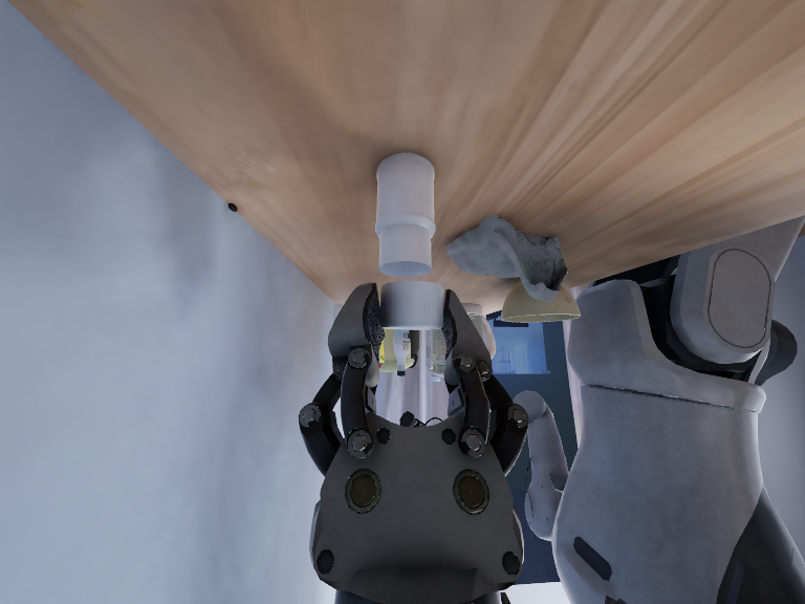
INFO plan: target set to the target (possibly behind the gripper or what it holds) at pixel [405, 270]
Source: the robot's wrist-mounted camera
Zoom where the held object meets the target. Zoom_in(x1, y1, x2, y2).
zoom_in(360, 240, 470, 350)
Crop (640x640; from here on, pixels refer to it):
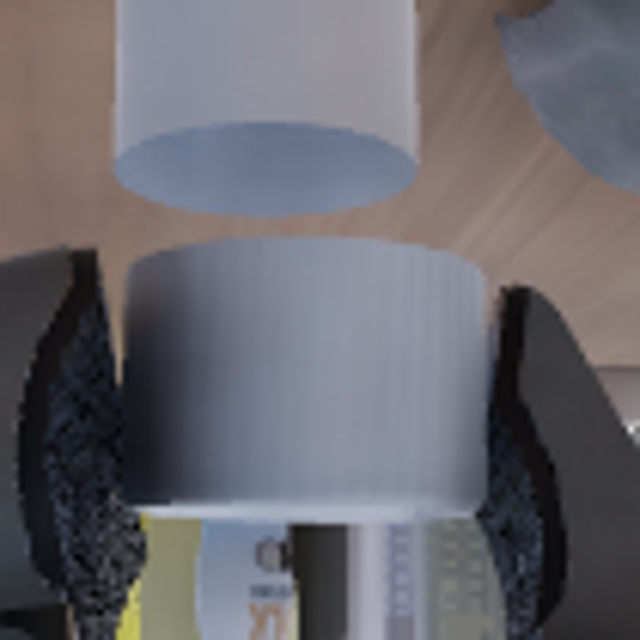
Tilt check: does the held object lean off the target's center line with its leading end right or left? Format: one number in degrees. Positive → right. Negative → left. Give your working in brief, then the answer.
Leading end at [303, 279]
20 mm back along its center line: [301, 473]
If it were straight, that would be at [303, 473]
The difference has a component of 1.9 px left
At about 9.97 px/mm, that's 1.9 / 9.97 = 0.2 mm
Its rear end leans asin(0.2 / 20) = 1° that way, so its leading end points right
Answer: 1
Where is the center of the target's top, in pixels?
[265, 174]
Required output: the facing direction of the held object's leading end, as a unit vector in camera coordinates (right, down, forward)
[0.02, -0.99, 0.16]
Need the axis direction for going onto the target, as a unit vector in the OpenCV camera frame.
[0.01, -0.98, 0.18]
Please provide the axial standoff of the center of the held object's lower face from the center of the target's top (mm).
11.8
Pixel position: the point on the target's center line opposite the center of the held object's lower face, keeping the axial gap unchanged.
[264, 283]
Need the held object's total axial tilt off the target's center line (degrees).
1
